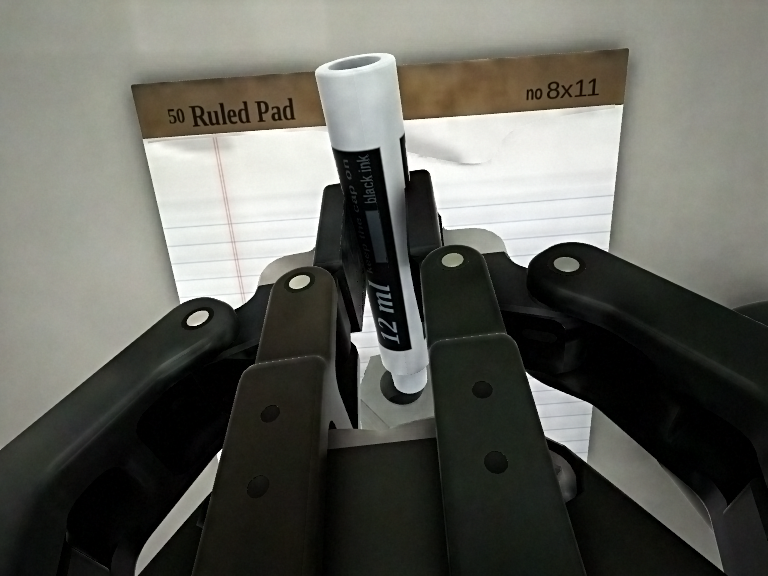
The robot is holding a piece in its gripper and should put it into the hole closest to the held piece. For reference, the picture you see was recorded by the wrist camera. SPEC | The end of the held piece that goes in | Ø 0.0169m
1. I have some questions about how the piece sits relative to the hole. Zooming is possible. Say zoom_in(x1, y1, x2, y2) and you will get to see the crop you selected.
zoom_in(290, 260, 550, 520)
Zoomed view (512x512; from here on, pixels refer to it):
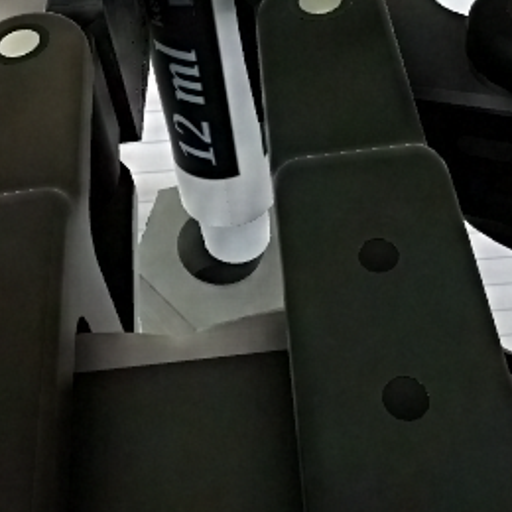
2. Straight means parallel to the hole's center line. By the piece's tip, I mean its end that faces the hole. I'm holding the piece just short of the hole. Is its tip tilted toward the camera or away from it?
Toward the camera.
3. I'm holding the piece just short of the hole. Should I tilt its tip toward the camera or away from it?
Away from the camera.
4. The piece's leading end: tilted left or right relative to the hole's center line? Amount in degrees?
7 deg right
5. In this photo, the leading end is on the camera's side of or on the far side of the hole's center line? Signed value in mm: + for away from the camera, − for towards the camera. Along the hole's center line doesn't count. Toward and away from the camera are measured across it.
-9
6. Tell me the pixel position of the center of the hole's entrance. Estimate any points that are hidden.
(220, 244)
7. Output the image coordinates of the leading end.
(237, 236)
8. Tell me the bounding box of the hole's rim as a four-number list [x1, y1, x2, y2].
[177, 206, 263, 285]
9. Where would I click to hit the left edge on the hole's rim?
(177, 243)
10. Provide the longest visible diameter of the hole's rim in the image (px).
87
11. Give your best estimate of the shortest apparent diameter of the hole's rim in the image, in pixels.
78
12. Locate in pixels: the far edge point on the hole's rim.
(221, 206)
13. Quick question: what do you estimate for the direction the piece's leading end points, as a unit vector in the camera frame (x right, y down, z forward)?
[0.15, 0.78, 0.61]
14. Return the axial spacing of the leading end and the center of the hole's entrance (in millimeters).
21
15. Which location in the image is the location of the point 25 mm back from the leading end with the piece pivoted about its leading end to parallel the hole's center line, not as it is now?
(239, 159)
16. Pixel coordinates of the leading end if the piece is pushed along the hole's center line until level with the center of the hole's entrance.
(235, 287)
